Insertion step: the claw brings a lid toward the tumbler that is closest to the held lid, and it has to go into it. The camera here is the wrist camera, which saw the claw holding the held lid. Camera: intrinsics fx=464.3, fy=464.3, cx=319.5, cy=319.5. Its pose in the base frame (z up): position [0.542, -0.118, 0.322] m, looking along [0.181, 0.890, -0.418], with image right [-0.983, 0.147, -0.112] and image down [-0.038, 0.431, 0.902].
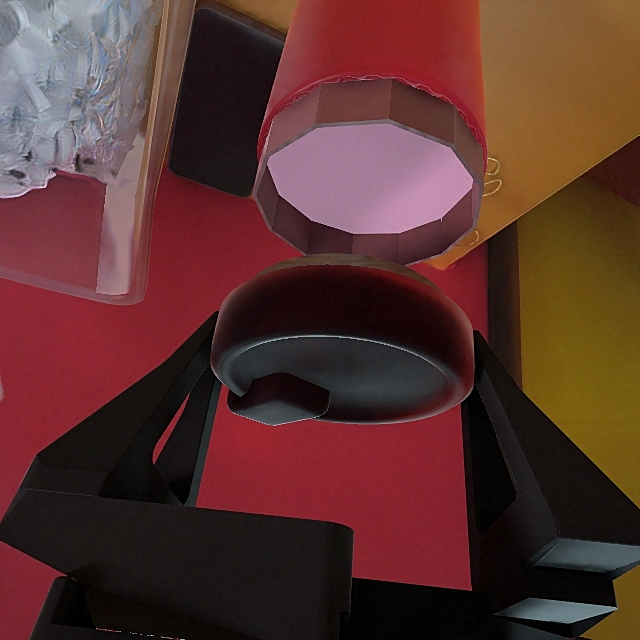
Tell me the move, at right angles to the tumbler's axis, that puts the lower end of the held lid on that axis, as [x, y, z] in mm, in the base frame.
[-6.0, -17.3, 0.0]

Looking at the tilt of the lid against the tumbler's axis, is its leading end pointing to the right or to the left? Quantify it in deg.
0°

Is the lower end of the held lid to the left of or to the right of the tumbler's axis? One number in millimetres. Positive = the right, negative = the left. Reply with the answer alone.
-3.6

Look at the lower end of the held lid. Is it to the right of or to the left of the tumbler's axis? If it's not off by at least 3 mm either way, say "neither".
Left

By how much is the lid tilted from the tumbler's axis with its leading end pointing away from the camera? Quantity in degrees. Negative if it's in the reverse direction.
3

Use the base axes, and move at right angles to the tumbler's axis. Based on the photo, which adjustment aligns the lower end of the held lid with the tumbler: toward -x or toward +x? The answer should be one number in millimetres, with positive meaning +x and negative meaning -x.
-6.0

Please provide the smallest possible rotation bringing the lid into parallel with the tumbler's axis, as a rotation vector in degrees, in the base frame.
[-3, 1, 0]

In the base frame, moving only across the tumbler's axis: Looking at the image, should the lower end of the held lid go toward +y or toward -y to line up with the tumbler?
-y

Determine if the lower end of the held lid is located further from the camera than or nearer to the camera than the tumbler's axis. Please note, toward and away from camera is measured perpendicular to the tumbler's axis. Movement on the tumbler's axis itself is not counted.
Further

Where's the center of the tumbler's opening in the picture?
[365, 210]

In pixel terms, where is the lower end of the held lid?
[344, 315]

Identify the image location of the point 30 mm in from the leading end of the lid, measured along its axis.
[336, 397]

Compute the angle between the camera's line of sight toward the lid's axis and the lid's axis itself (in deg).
61°

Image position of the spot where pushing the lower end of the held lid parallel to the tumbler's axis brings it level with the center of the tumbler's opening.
[352, 239]
